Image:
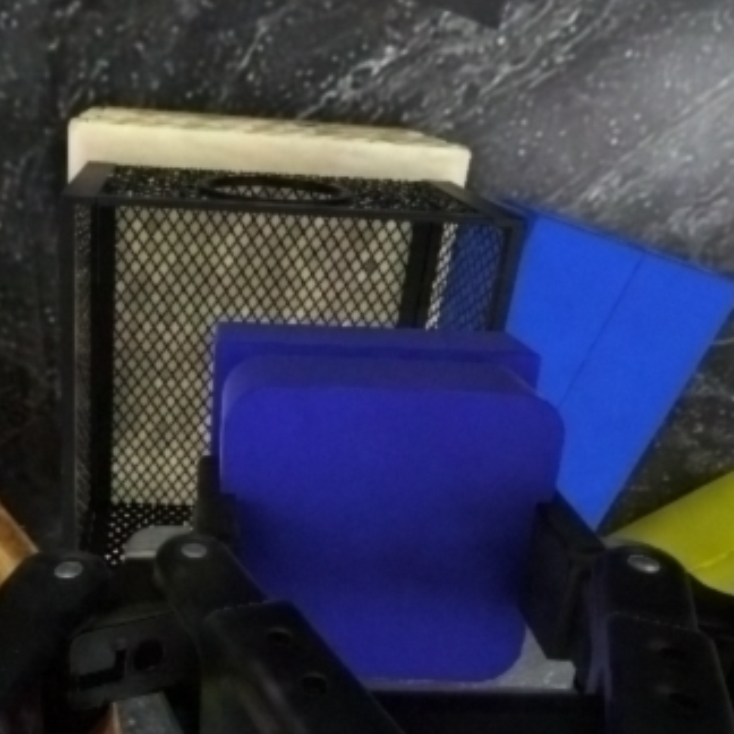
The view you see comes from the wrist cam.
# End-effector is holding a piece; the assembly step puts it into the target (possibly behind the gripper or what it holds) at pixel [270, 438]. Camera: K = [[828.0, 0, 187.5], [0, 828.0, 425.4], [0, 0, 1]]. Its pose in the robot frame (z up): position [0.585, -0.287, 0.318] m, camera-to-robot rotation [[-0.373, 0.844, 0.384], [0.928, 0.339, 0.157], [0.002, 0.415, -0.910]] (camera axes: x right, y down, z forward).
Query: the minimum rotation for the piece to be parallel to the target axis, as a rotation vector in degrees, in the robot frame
[-3, 3, 0]

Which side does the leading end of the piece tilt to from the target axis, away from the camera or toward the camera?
away

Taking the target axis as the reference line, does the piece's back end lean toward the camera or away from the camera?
toward

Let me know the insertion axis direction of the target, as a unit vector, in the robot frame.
[0.00, 0.00, -1.00]

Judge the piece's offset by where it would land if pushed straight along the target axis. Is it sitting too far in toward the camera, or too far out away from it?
Too far out away from it

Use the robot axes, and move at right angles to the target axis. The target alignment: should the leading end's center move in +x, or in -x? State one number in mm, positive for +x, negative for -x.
5

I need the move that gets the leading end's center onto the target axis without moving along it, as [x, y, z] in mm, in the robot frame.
[5.0, -16.2, 0.0]

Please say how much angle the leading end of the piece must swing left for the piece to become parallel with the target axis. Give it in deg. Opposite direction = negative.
0

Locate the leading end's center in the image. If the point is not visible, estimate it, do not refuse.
(348, 462)

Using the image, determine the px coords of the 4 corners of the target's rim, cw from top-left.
(73, 202), (512, 225), (427, 625), (75, 610)

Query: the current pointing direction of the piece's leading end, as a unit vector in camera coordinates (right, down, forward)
[0.03, -0.35, 0.94]

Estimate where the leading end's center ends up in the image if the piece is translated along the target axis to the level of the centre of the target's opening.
(341, 444)

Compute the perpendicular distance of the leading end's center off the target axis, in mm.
17 mm
